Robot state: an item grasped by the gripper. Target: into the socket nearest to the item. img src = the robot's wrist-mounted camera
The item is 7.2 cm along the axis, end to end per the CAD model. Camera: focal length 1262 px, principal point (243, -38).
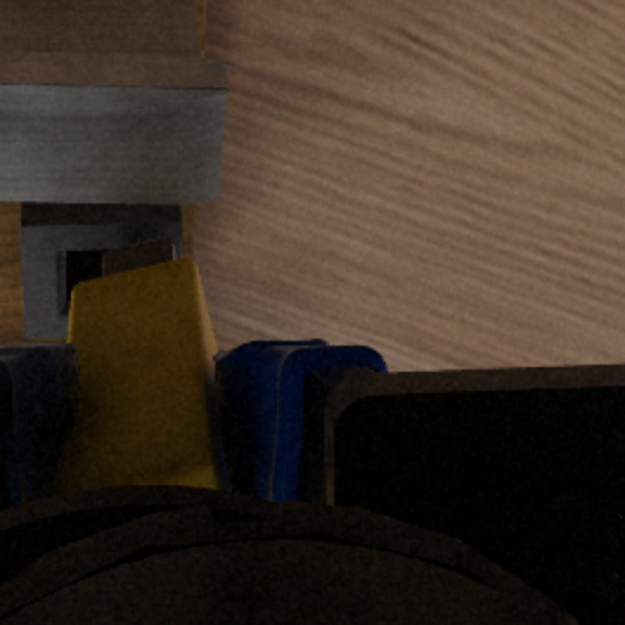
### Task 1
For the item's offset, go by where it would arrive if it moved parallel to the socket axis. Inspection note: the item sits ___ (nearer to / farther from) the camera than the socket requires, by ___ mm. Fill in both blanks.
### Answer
Nearer to, 7.4 mm
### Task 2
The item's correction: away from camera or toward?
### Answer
Away from the camera.
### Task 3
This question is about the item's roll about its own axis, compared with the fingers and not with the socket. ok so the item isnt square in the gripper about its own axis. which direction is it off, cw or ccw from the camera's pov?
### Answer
ccw
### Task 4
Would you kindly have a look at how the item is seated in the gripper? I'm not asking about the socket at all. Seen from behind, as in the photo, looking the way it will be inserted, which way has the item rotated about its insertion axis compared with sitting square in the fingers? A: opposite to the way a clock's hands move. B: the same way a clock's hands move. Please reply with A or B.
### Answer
A
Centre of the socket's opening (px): (102, 282)
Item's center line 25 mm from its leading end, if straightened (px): (151, 384)
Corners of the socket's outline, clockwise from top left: (58, 253), (145, 250), (143, 310), (59, 314)
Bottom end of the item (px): (144, 267)
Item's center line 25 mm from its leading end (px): (146, 343)
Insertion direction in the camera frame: [-0.11, -0.52, 0.84]
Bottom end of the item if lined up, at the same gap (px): (102, 300)
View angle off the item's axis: 27°
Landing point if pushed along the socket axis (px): (143, 249)
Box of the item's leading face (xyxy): [106, 232, 181, 302]
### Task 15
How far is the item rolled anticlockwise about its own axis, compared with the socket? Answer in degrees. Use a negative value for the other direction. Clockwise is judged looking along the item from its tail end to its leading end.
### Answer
14
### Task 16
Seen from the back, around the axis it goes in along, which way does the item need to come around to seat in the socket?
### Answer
Clockwise
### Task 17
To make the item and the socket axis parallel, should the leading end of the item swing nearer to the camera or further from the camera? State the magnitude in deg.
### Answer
18° nearer
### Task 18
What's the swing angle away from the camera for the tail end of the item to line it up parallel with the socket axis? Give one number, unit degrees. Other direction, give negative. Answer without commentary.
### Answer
18
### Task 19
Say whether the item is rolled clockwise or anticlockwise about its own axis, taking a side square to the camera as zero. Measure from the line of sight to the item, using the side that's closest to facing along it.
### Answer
Anticlockwise
